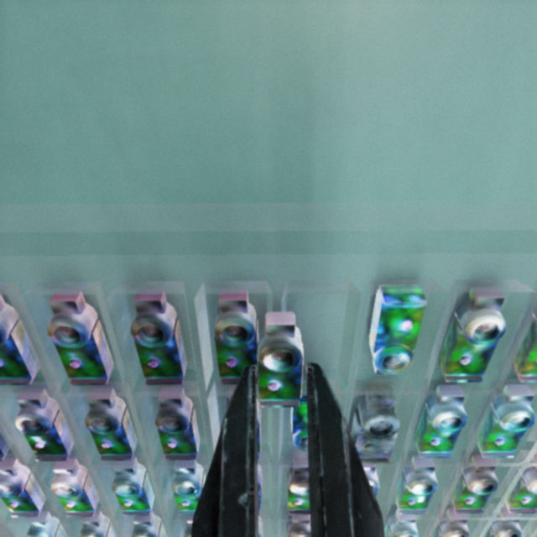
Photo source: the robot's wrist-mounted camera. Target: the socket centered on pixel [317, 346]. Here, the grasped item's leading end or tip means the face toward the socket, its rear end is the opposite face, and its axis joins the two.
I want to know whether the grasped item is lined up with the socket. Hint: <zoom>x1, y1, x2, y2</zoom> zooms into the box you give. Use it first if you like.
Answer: <zoom>130, 190, 420, 480</zoom>
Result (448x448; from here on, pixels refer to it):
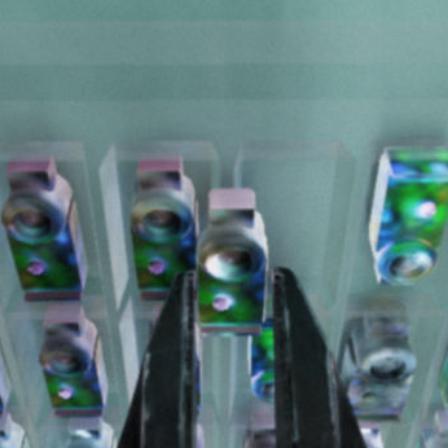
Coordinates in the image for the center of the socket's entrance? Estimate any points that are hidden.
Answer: (288, 242)
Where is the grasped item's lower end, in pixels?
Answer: (230, 248)
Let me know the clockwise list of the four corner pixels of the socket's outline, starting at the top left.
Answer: (234, 160), (357, 159), (333, 310), (231, 311)
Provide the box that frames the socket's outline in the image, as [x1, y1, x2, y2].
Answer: [231, 159, 357, 311]
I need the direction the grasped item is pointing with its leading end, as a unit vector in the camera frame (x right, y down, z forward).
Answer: [-0.01, -0.62, 0.79]
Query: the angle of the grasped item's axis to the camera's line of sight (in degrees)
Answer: 49 degrees
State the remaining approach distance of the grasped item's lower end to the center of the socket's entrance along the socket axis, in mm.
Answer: 1.6 mm
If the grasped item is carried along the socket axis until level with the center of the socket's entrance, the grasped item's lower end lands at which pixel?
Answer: (230, 242)
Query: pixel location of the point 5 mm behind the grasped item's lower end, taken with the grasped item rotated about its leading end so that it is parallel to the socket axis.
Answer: (231, 268)
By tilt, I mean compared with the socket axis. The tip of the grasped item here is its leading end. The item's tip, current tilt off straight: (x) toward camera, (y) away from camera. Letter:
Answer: x
